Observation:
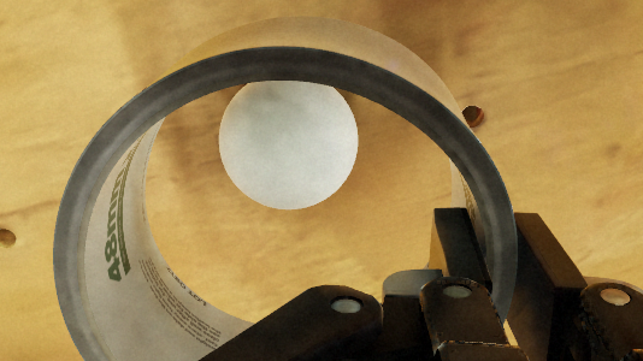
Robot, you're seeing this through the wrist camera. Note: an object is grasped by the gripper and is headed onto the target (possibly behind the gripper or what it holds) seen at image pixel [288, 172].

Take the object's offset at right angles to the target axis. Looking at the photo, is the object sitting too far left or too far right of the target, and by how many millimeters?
Too far right, 2.0 mm

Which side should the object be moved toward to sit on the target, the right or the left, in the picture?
left

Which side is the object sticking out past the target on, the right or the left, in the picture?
right

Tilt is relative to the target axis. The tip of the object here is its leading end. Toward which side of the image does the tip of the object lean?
Right

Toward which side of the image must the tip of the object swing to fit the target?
Left

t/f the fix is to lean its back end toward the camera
false
